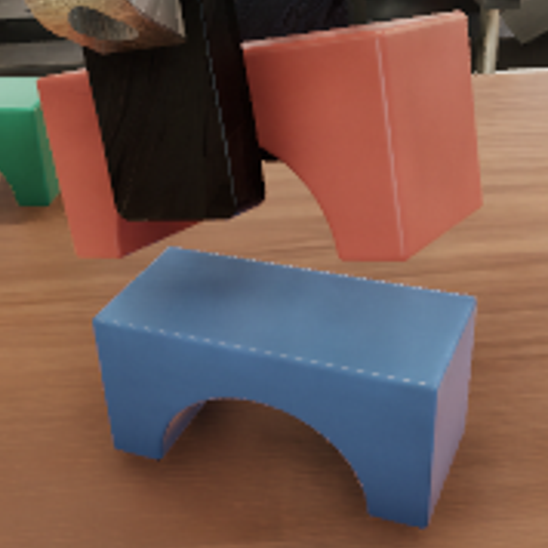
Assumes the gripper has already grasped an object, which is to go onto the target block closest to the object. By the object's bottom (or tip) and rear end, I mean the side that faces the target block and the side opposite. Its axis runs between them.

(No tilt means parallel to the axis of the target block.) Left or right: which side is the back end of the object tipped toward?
Left

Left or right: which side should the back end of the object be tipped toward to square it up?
Right

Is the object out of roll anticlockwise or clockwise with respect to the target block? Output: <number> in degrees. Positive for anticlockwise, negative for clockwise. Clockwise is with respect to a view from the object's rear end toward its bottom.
-8

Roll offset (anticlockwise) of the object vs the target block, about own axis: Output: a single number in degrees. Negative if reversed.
-8

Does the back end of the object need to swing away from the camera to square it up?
No

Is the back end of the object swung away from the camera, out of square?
Yes

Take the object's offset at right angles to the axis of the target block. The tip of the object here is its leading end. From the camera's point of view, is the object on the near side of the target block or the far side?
The near side.

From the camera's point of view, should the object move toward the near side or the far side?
Toward the far side.

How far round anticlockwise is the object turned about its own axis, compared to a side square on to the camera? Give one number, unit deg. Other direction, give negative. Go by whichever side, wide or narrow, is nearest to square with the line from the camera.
-34

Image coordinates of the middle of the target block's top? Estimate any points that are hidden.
[284, 306]

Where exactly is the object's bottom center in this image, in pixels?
[272, 235]

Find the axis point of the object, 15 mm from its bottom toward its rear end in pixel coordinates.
[257, 141]

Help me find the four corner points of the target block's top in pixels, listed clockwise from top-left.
[86, 318], [168, 243], [480, 294], [437, 390]

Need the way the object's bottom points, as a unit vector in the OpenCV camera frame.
[0.15, 0.94, 0.31]

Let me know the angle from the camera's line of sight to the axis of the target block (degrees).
59

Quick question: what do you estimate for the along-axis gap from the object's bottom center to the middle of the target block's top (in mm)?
15

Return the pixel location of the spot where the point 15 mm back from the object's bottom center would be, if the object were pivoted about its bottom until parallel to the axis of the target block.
[268, 146]

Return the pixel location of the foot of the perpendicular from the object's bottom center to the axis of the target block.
[280, 226]

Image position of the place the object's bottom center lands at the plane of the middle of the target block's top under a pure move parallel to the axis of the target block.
[275, 315]

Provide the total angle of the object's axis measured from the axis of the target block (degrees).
15
